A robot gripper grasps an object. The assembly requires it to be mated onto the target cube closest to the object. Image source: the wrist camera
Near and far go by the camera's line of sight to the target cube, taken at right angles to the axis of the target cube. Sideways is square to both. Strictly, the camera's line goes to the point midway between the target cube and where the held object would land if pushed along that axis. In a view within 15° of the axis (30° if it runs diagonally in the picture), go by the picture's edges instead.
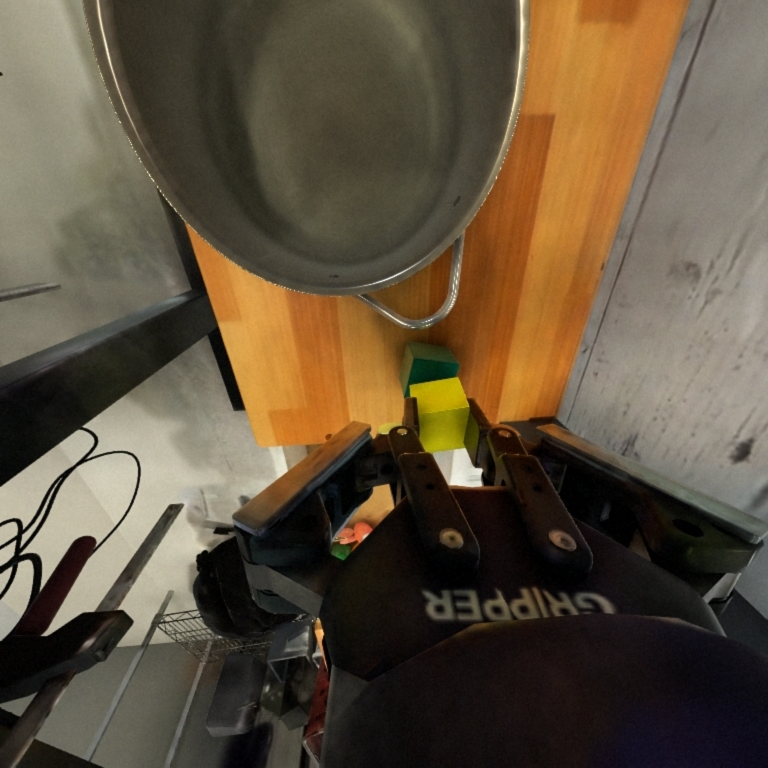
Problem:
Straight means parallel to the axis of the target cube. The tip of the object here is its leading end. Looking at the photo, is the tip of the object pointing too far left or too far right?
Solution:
It's pointing too far right.
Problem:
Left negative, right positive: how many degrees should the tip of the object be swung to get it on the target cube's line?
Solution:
-6.0°
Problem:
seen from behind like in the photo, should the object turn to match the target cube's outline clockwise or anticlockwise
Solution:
clockwise
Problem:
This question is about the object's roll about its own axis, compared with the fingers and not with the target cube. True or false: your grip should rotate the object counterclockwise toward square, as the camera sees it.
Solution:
False
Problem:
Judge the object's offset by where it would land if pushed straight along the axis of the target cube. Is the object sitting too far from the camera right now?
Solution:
Yes
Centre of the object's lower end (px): (436, 400)
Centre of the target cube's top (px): (431, 382)
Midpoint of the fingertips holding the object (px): (437, 410)
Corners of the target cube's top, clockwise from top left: (413, 357), (460, 364), (447, 404), (403, 399)
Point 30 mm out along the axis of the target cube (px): (443, 409)
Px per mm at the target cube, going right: 1.6
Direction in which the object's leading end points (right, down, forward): [0.02, -0.54, 0.84]
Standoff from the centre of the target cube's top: 7.6 mm
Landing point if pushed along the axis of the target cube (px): (433, 393)
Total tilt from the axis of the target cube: 6.1°
